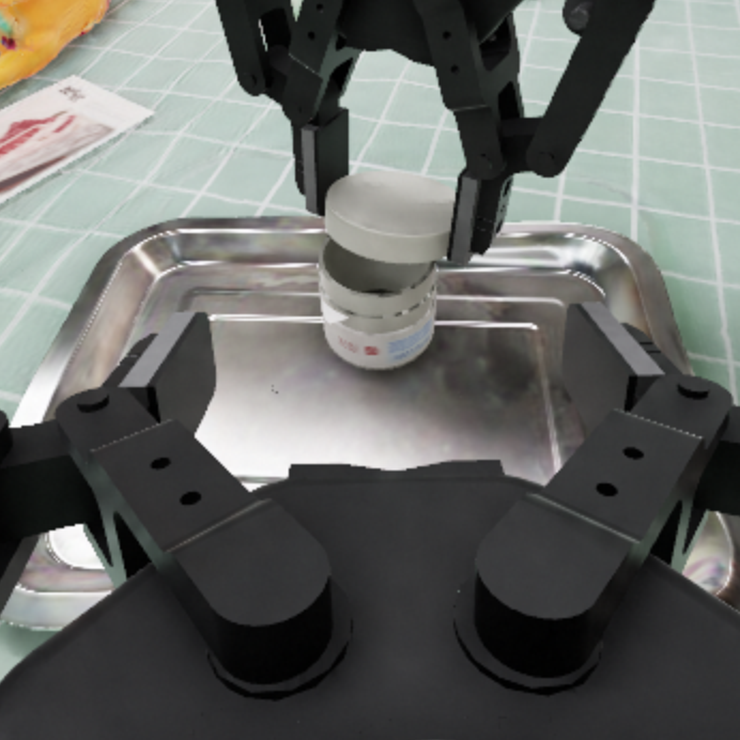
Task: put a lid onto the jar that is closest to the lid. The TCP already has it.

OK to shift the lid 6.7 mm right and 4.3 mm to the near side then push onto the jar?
No. That move goes the wrong way. Swing the lid's tail end 7° left and 13° to the near side, pivoting on its leading end. Move the lid 6.7 mm left and 4.3 mm to the near side. Then guide it straight on.
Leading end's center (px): x=394, y=226
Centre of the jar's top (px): x=377, y=254
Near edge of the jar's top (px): x=377, y=298
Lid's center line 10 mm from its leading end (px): x=397, y=203
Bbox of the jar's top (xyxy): [318, 215, 436, 298]
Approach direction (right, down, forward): [0.02, 0.68, 0.73]
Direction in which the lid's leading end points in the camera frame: [-0.10, 0.82, 0.56]
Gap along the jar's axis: 10.3 mm
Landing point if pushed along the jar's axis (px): x=394, y=246
